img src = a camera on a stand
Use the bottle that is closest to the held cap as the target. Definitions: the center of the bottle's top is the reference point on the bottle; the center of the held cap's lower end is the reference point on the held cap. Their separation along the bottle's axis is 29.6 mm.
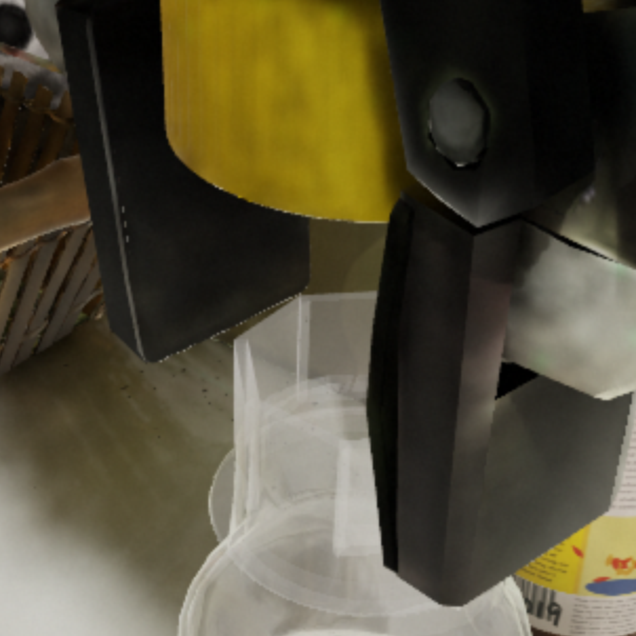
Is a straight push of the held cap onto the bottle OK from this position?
No. Shift the held cap 1.2 mm right and 9.1 mm away from the camera. Then slide it straight on.
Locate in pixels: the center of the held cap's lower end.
(379, 122)
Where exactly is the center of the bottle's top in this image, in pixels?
(375, 362)
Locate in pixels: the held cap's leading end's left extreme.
(168, 115)
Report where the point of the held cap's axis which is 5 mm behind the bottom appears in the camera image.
(381, 64)
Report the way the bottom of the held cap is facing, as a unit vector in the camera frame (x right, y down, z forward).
[0.03, 0.81, 0.58]
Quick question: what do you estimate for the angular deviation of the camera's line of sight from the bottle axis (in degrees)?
56°
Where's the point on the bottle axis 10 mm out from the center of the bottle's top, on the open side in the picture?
(381, 275)
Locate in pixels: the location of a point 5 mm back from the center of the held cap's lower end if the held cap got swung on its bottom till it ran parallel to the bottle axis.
(383, 63)
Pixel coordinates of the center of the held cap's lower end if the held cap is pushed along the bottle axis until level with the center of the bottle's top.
(358, 414)
